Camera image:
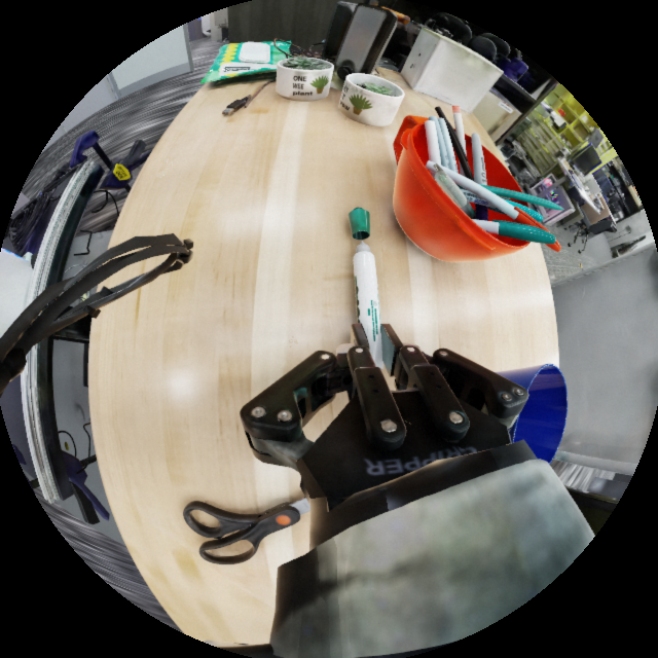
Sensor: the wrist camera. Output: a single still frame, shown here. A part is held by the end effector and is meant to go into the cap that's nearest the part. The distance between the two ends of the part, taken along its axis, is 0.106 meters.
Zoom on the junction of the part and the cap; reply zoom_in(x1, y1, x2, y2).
zoom_in(310, 190, 420, 300)
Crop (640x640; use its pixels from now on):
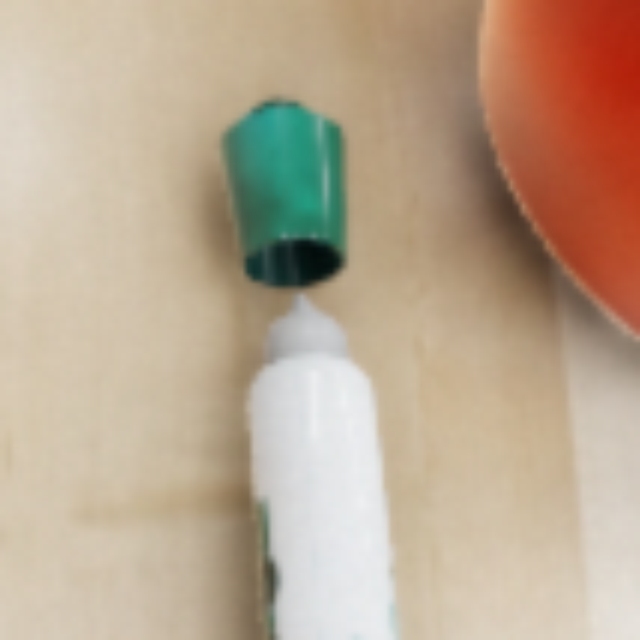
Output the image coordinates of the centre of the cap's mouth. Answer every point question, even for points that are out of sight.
(294, 264)
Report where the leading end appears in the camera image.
(300, 295)
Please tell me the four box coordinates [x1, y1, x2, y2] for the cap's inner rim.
[247, 239, 342, 287]
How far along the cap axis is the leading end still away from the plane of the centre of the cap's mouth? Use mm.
4.2 mm
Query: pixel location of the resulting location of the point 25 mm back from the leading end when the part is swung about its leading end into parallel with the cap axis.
(314, 451)
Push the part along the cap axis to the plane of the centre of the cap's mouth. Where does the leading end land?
(297, 270)
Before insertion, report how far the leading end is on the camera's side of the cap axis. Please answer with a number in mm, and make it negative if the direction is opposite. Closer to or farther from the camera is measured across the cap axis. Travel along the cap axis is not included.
-2.0
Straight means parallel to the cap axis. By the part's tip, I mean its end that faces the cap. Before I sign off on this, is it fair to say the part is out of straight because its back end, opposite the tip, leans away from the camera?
No
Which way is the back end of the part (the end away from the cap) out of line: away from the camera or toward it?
Toward it
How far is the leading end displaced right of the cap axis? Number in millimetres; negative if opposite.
0.3
